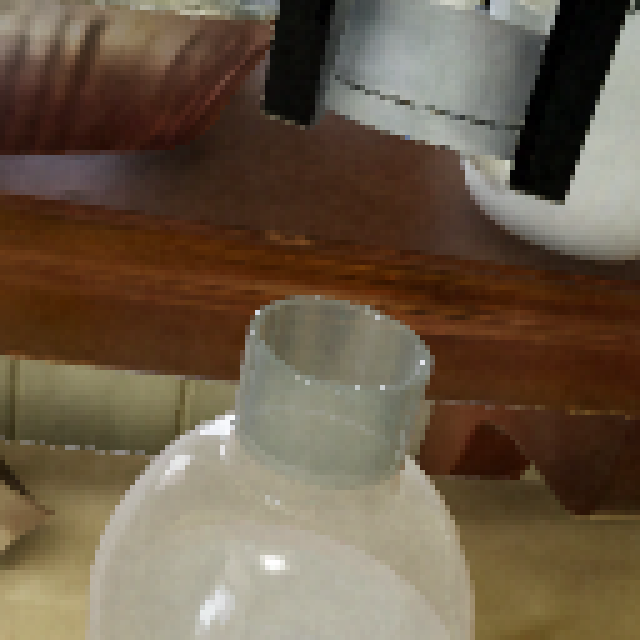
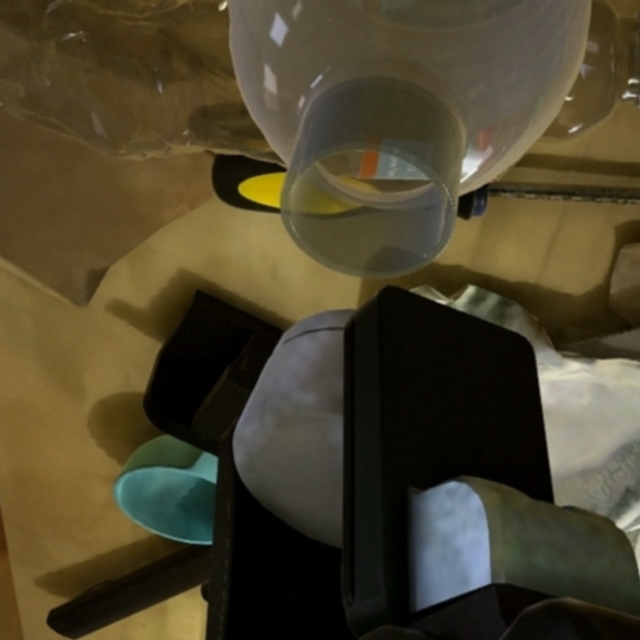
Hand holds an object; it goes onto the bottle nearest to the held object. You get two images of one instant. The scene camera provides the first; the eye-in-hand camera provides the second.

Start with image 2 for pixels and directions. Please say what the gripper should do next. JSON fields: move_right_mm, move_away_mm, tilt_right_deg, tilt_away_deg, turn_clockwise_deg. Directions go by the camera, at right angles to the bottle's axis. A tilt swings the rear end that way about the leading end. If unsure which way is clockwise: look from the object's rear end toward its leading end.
{"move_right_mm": -5.3, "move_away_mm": 1.9, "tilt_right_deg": 9, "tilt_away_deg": 3, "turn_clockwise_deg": 0}
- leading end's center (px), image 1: (426, 130)
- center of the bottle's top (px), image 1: (342, 340)
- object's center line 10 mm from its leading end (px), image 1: (448, 51)
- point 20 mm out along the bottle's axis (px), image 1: (375, 209)
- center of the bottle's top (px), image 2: (365, 215)
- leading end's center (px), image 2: (373, 390)
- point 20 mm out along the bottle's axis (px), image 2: (345, 314)
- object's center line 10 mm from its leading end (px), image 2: (348, 450)
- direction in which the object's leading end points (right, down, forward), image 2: [0.35, -0.66, 0.67]
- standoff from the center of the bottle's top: 33.4 mm
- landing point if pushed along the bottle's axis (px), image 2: (403, 211)
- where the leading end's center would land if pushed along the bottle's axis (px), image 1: (363, 362)
